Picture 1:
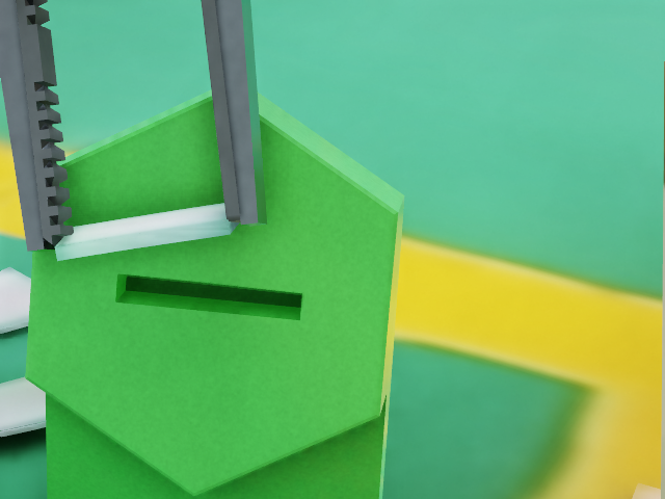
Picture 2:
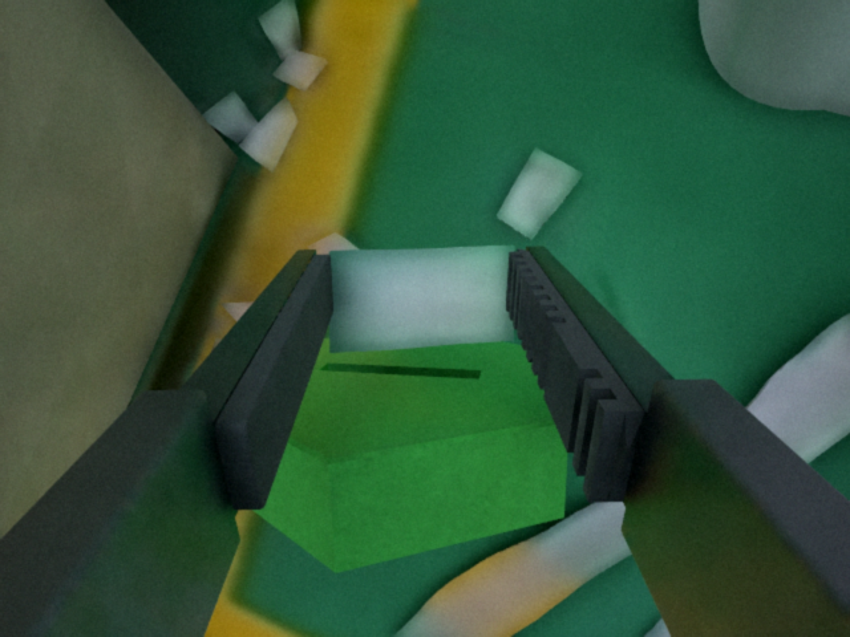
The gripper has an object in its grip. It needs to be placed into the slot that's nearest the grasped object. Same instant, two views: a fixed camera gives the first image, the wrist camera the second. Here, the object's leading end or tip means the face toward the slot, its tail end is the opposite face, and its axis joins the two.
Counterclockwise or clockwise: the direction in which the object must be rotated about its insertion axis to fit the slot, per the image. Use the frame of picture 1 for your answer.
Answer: clockwise
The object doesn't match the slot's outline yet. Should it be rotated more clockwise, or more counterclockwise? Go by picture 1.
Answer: It should be rotated more clockwise.
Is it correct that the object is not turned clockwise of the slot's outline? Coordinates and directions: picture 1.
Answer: Yes
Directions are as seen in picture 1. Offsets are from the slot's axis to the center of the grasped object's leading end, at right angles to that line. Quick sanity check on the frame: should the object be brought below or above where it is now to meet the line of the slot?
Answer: Below
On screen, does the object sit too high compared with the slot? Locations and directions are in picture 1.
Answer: Yes
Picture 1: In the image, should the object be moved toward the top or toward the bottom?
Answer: Bottom
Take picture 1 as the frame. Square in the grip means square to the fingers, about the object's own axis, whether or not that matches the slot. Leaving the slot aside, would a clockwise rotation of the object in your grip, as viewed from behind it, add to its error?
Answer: No
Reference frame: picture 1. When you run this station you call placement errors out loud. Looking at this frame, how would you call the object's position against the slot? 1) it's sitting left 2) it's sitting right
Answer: 1
